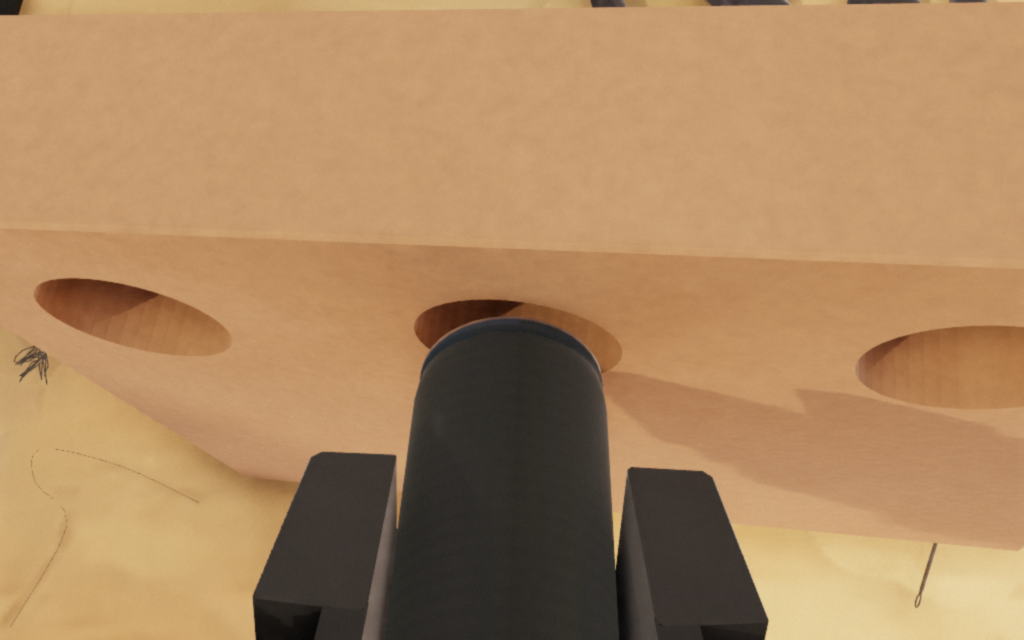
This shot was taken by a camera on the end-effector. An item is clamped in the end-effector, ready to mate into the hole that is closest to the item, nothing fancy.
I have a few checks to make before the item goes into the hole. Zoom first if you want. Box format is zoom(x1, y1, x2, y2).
zoom(200, 80, 760, 640)
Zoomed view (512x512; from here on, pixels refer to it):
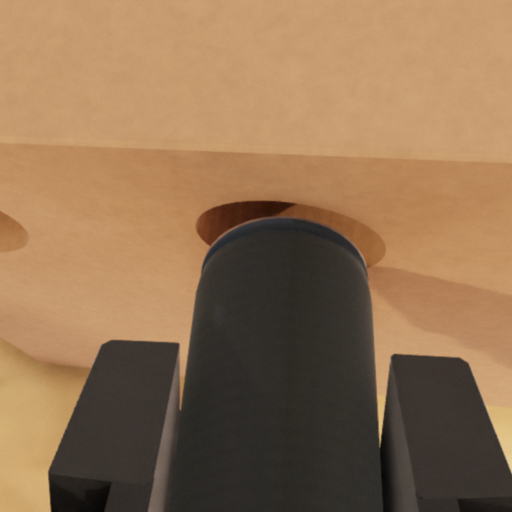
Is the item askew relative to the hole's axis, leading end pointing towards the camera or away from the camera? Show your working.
If it were straight, the item would be seen about 71° from end-on
It's seen about 48° from end-on
Its back end leans 71 - 48 = 23° towards the camera, so its leading end points away from the camera
=> Away
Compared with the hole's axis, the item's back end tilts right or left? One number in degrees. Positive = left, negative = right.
-4
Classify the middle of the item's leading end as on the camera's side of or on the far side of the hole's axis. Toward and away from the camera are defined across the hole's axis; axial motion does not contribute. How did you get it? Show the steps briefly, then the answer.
Leading end at (284, 274), hole at (290, 241)
Gap along the axis ≈ 5.1 mm
Pushed straight in, it lands at (290, 235)
Its miss has a component of 5.8 px towards the camera
Scale that way ≈ 3.0 px/mm
Offset = 5.8 / 3.0 = 1.9 mm
=> Camera's side
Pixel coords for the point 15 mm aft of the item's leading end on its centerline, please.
(280, 379)
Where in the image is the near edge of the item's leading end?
(290, 215)
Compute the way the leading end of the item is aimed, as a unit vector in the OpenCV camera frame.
[0.03, -0.70, 0.72]
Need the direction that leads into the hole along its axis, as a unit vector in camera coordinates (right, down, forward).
[0.13, -0.91, 0.38]
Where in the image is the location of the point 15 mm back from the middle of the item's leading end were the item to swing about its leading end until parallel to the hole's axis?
(266, 400)
